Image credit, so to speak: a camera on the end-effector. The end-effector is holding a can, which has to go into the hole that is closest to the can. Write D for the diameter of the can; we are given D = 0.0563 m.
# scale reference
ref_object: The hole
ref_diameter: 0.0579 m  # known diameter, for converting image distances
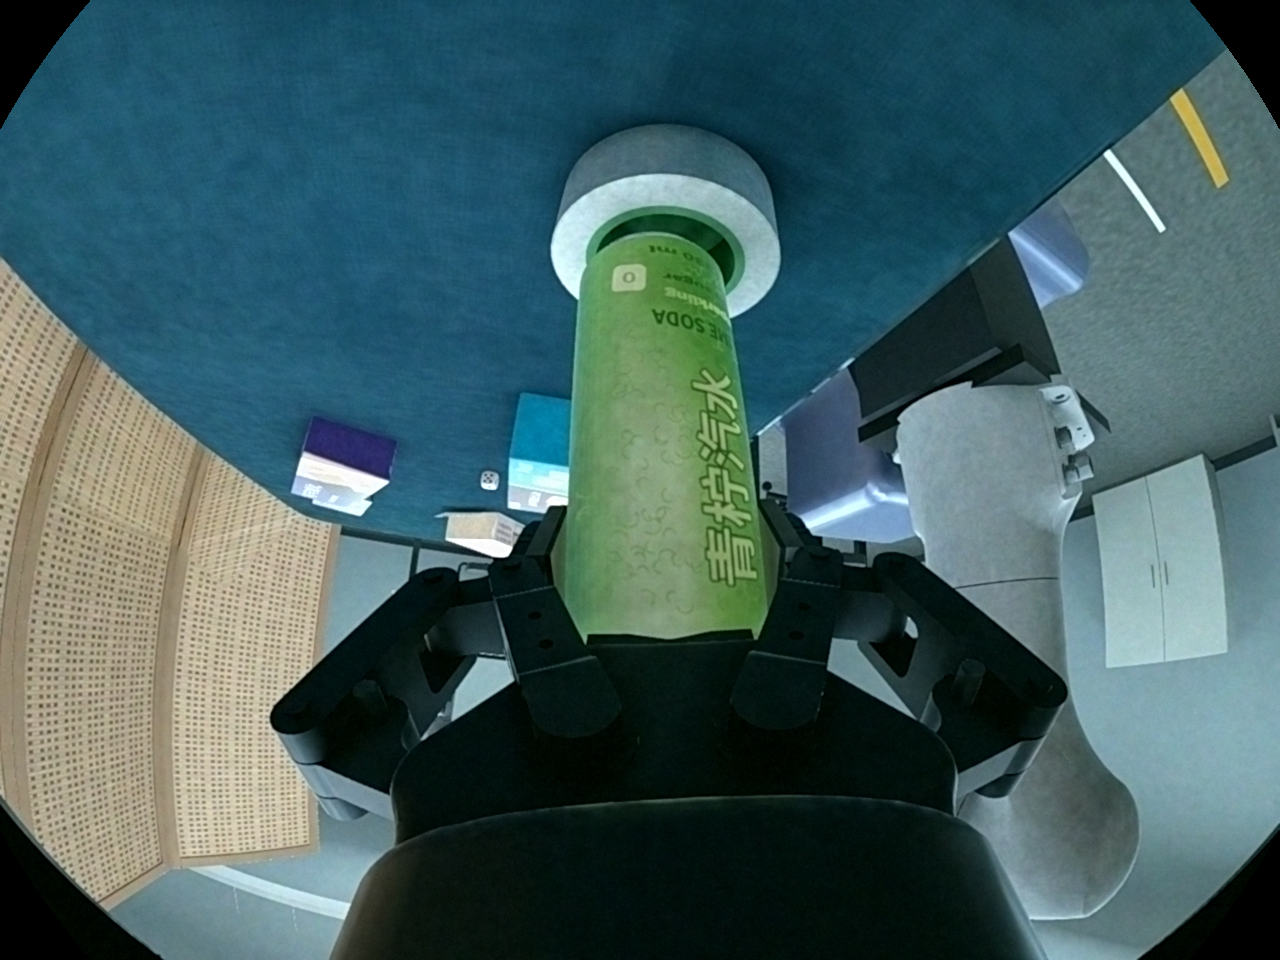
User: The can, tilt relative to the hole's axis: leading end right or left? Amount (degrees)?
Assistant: 4.9 degrees left
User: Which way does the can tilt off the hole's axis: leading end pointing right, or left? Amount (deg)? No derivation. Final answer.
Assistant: 4.9 degrees left
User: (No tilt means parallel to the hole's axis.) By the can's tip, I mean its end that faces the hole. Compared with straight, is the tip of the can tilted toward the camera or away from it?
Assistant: The tip is tilted 5.9° away from the camera.
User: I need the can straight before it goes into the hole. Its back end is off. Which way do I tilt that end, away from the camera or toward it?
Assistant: Away from the camera.
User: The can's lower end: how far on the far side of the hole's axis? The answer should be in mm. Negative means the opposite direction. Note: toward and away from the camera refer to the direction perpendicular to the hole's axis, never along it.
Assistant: -2.0
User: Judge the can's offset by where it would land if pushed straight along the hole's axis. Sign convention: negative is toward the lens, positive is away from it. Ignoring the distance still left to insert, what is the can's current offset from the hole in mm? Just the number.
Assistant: -2.0
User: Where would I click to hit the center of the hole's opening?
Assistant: (665, 264)
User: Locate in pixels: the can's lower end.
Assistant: (650, 278)
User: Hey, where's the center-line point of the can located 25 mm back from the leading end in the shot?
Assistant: (653, 323)
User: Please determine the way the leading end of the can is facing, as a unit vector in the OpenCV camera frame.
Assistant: [-0.02, -0.91, 0.41]
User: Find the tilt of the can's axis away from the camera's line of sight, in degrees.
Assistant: 42.9
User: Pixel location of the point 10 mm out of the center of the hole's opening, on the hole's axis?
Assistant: (664, 282)
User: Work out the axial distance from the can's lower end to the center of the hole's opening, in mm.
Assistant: 10.0
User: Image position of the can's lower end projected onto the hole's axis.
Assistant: (664, 282)
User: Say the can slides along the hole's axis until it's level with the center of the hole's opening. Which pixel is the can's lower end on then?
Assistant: (652, 260)
